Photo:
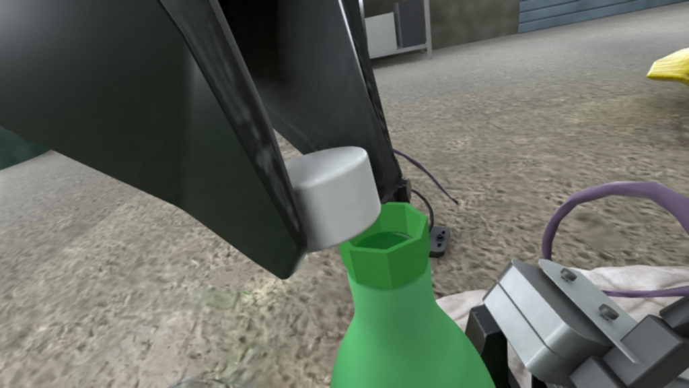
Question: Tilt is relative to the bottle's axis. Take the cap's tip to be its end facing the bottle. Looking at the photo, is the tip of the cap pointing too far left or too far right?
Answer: It's pointing too far right.
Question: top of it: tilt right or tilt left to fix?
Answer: right
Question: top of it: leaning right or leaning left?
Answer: left
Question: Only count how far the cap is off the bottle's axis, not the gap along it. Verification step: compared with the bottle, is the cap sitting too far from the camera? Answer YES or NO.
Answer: NO
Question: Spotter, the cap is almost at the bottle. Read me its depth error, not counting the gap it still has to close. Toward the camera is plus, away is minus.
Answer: +2.5 mm
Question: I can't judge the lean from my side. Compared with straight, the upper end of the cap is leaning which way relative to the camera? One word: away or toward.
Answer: away
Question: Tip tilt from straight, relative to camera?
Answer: 8° toward the camera.
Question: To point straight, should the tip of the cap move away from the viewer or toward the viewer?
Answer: away
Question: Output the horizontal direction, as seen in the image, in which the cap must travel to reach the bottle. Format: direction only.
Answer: right
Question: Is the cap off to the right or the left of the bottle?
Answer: It's off to the left.
